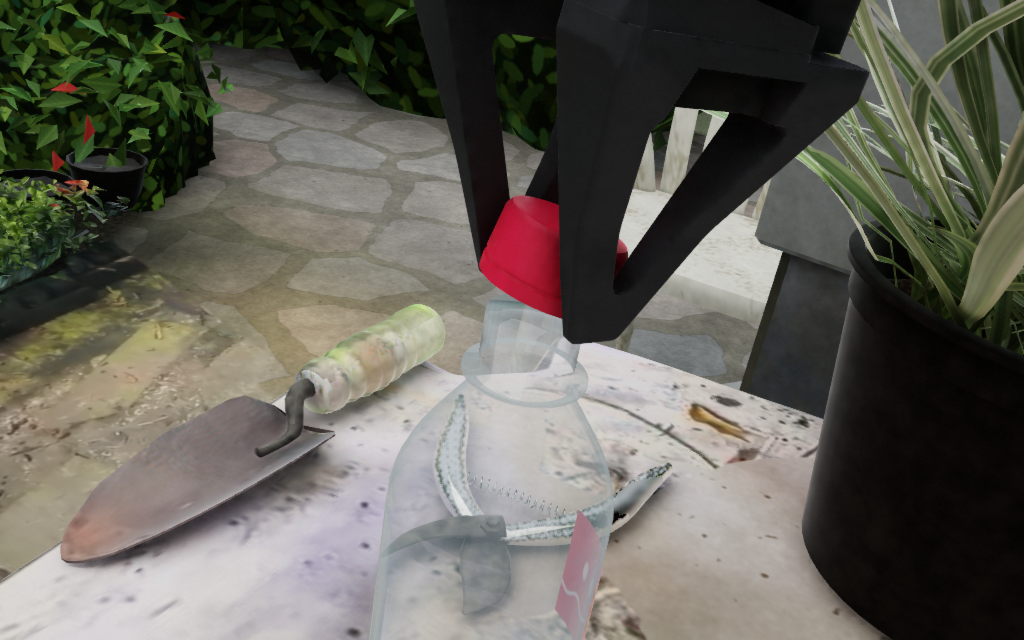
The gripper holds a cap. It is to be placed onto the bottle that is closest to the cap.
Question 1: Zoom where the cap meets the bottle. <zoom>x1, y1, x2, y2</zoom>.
<zoom>410, 170, 630, 390</zoom>
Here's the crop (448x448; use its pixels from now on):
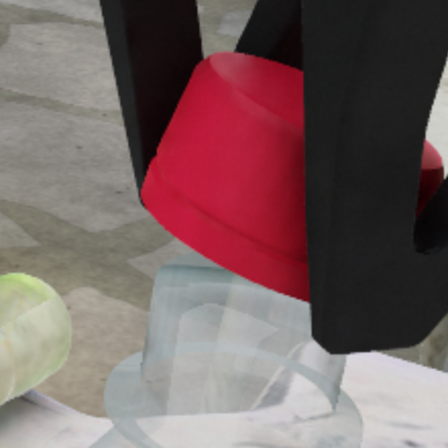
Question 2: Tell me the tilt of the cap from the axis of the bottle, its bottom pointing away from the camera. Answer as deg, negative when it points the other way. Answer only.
-7
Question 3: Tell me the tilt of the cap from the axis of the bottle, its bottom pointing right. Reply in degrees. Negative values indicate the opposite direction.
-14
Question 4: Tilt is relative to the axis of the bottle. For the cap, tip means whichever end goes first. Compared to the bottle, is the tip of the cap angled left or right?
Left.
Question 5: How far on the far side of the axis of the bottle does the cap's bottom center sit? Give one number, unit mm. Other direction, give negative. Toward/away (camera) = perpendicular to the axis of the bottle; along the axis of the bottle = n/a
-4.2
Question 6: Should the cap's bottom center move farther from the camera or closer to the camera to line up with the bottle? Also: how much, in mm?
farther, 4.2 mm
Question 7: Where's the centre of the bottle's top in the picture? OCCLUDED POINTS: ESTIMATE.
(256, 294)
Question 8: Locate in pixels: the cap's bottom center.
(264, 242)
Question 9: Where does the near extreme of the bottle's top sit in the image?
(247, 340)
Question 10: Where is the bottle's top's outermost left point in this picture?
(154, 275)
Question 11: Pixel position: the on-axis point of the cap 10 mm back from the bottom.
(299, 168)
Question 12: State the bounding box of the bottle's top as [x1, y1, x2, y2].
[154, 248, 355, 344]
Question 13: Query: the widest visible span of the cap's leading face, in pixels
270 px
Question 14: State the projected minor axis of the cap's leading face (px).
76 px
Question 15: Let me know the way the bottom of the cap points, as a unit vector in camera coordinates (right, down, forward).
[-0.40, 0.86, 0.32]
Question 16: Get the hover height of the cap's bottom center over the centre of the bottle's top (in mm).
8.9 mm
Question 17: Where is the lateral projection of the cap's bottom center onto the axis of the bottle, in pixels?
(268, 228)
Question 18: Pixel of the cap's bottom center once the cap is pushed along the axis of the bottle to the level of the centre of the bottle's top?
(251, 309)
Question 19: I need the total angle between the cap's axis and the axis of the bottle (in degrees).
15°
